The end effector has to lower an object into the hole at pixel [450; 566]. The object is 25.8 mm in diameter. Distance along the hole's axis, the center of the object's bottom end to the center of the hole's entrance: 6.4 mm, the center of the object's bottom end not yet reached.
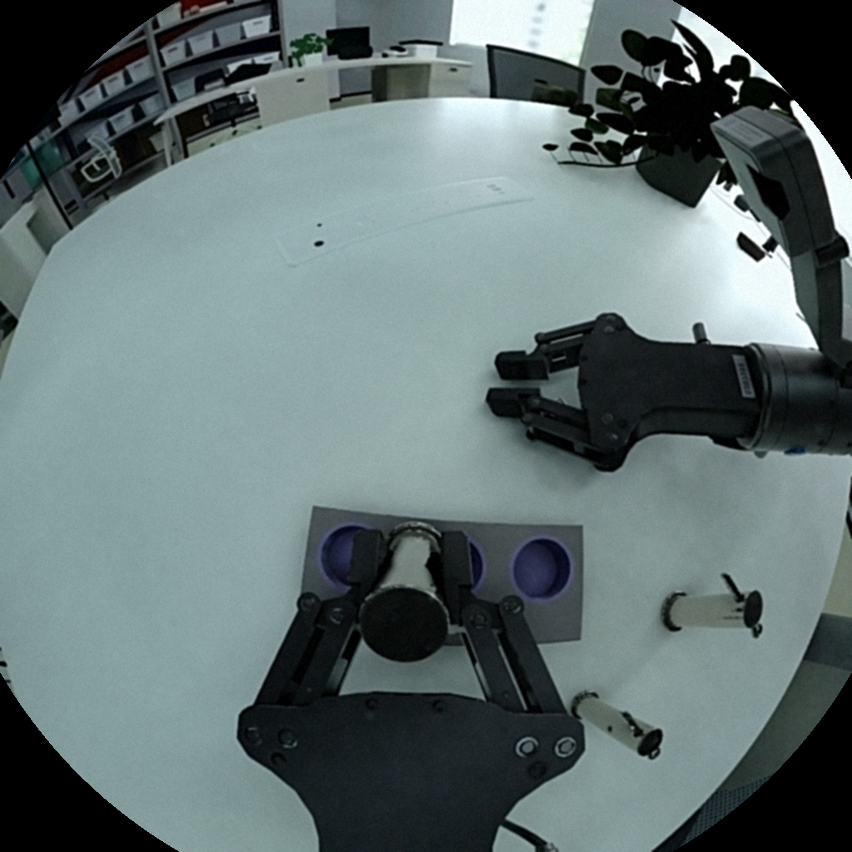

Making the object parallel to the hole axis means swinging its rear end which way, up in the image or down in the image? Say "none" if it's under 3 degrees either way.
up

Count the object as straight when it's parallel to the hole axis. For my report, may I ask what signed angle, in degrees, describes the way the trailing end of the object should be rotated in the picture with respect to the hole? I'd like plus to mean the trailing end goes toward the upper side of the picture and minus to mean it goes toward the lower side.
+18°

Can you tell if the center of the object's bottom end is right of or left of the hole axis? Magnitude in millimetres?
14.7 mm left

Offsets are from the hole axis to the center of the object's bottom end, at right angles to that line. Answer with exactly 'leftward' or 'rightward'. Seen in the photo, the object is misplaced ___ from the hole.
leftward

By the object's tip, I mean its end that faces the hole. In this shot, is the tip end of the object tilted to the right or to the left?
It's tilted to the right.

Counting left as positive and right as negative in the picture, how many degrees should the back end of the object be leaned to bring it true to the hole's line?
-3°

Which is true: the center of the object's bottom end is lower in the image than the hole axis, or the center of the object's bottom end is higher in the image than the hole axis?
higher

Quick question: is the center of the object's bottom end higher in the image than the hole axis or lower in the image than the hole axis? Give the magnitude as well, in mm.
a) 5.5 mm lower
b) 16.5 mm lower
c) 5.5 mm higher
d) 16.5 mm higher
c

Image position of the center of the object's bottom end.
(415, 553)

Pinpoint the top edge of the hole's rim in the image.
(450, 535)

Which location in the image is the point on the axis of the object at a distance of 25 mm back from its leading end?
(411, 572)

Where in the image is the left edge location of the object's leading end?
(382, 551)

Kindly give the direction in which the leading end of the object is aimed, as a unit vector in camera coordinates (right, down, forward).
[0.01, 0.12, 0.99]

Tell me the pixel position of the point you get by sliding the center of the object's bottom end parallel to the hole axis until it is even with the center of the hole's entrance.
(414, 553)

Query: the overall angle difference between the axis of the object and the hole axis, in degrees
18
